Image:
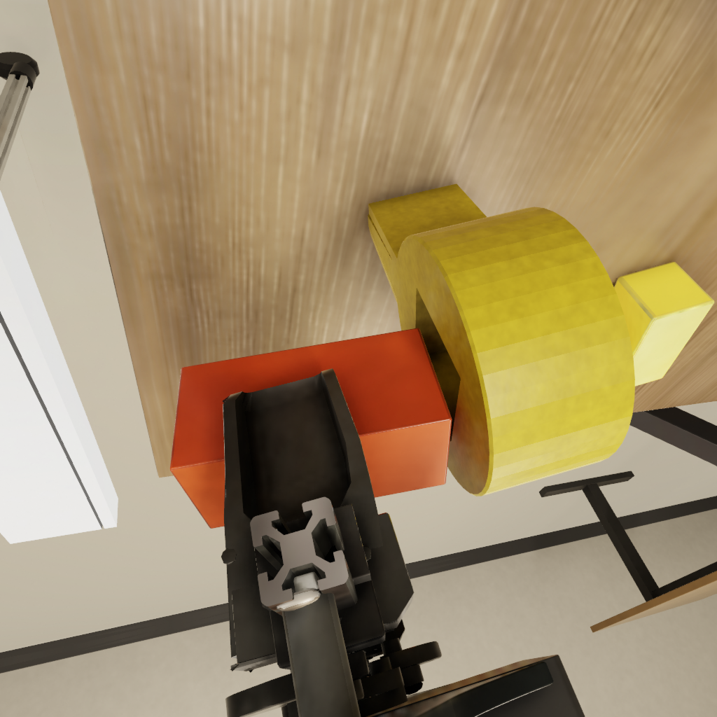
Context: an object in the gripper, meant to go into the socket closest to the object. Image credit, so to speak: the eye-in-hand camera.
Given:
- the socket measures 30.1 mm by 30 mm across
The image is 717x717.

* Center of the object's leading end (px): (433, 406)
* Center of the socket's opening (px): (434, 366)
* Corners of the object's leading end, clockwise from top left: (419, 326), (452, 418), (446, 485), (418, 397)
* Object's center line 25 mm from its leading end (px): (335, 423)
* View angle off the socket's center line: 76°
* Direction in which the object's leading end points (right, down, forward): [0.98, -0.17, 0.05]
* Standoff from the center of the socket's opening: 3 mm
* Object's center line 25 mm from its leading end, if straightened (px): (337, 432)
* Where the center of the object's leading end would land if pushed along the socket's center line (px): (445, 402)

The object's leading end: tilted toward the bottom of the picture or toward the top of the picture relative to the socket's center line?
Down

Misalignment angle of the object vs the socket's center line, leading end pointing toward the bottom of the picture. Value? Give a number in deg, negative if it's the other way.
5

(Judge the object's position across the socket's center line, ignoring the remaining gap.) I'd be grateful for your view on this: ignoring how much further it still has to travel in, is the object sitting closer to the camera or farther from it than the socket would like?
closer

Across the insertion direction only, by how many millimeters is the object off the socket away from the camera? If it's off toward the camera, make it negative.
-2 mm

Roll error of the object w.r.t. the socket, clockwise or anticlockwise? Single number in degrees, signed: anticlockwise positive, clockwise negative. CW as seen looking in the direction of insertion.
5

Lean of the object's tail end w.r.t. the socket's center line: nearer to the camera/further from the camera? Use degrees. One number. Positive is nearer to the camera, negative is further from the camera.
-2

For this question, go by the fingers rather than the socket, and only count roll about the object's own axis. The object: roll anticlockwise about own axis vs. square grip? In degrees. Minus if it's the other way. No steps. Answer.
10
